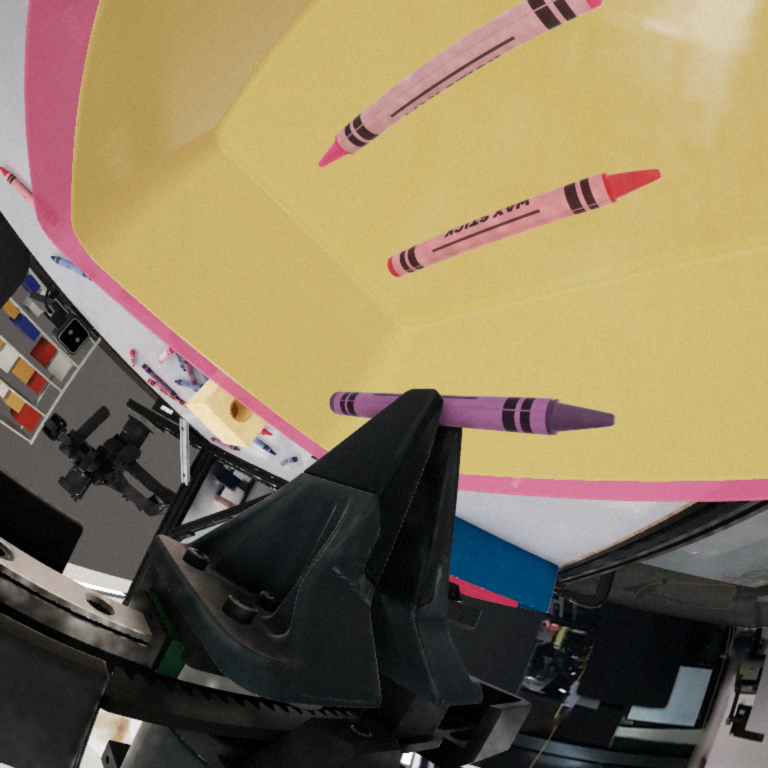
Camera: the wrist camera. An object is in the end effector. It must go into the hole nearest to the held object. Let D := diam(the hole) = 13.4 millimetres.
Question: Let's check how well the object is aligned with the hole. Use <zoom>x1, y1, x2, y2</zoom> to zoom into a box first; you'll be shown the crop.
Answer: <zoom>150, 320, 380, 550</zoom>
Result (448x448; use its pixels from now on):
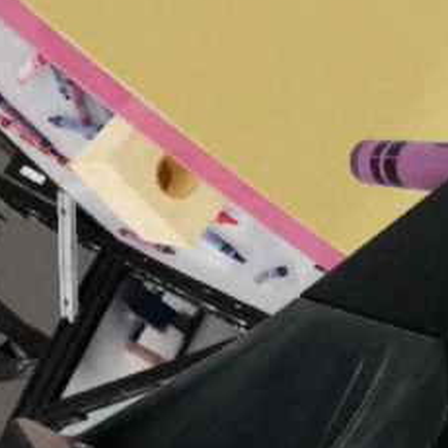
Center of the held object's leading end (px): (366, 161)
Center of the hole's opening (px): (178, 174)
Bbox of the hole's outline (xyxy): [156, 149, 201, 198]
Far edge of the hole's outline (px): (201, 172)
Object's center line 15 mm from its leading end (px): (419, 165)
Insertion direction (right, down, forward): [-0.67, 0.07, 0.73]
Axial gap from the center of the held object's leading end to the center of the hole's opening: 84 mm
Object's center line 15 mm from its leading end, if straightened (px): (419, 158)
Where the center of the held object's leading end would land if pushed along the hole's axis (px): (185, 172)

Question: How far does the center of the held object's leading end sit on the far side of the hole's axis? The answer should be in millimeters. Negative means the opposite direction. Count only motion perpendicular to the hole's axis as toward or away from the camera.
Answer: +2

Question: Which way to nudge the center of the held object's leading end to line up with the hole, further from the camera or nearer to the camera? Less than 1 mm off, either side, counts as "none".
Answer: Nearer

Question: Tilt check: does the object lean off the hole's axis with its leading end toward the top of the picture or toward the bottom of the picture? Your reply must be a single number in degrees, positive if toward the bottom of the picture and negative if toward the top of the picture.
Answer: -5

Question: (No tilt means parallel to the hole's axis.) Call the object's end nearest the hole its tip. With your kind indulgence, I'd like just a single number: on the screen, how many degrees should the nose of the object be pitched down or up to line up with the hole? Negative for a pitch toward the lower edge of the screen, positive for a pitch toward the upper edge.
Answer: -5°
